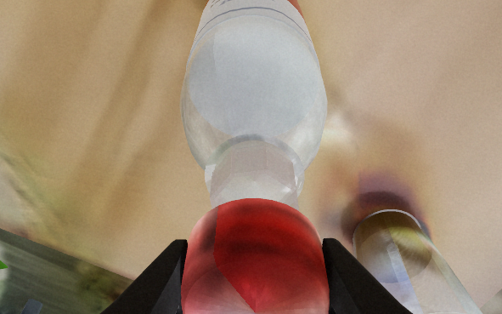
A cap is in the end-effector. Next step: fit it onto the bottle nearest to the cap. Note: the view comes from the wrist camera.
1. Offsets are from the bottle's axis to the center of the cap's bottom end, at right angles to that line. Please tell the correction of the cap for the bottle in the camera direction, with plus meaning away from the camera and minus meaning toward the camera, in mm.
+7 mm
